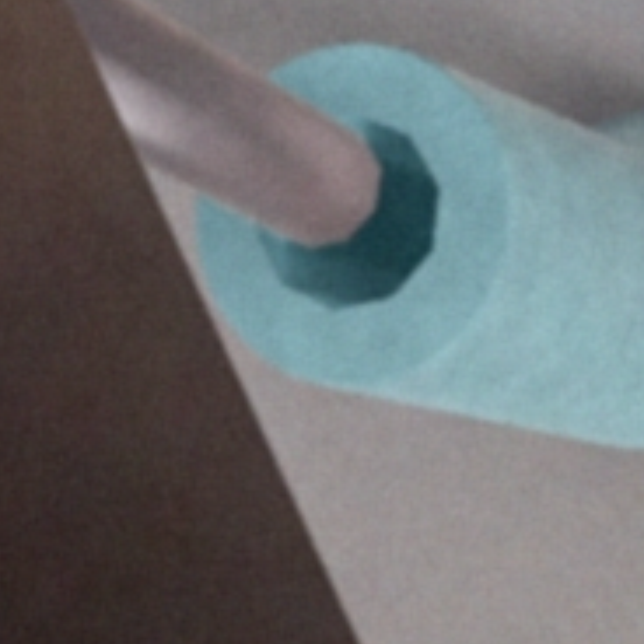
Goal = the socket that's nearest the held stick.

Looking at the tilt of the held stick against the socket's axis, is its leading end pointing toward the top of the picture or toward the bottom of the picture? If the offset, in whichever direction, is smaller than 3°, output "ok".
Down
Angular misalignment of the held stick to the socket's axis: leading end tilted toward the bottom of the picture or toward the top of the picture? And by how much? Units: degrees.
Down, 5°
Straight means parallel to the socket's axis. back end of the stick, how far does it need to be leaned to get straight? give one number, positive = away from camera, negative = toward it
+2°
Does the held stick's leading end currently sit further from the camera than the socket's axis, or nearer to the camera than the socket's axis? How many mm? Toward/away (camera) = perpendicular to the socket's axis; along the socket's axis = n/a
Nearer, 4 mm
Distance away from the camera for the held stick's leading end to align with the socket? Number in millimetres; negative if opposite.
4
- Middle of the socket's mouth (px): (345, 211)
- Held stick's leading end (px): (320, 184)
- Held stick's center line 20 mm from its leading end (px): (146, 88)
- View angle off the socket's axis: 28°
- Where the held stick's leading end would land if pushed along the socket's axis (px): (411, 215)
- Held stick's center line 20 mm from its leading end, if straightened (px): (124, 119)
